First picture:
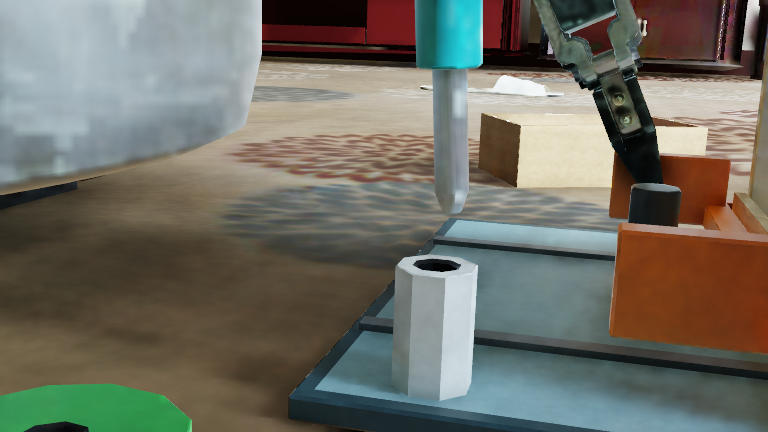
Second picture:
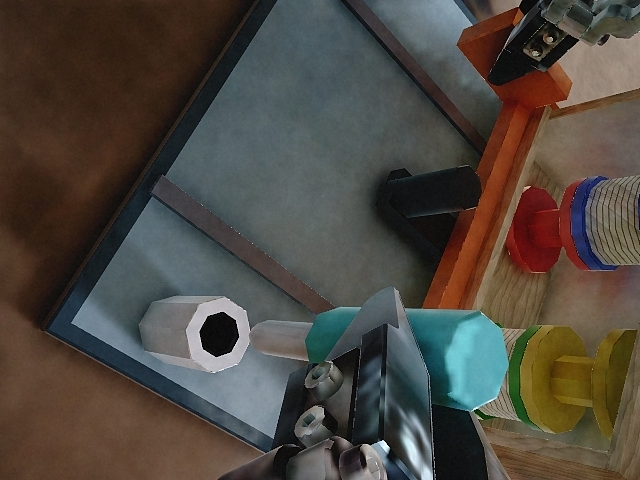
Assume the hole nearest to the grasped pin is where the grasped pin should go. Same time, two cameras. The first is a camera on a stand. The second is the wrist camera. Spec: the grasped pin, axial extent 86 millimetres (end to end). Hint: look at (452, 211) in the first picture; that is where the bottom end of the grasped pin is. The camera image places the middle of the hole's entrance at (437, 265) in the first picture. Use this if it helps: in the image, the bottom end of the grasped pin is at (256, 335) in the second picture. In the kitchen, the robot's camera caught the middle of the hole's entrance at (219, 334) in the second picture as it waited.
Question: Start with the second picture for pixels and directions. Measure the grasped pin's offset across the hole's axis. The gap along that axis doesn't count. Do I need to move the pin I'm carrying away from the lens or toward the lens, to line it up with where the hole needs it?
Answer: I need to move it toward the lens.
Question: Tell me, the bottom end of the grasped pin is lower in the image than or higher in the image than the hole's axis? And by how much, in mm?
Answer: Higher, 1 mm
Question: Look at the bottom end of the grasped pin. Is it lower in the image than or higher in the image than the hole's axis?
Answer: Higher
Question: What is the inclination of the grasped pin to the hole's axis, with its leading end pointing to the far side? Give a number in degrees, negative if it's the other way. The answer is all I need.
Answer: 4
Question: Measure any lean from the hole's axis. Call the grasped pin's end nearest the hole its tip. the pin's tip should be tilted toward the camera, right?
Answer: yes
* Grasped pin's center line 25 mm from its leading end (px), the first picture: (450, 123)
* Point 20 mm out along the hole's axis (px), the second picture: (253, 337)
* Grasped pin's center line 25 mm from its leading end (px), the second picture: (301, 340)
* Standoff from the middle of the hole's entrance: 15 mm
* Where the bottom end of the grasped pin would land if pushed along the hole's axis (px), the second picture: (230, 333)
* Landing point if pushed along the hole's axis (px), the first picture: (449, 264)
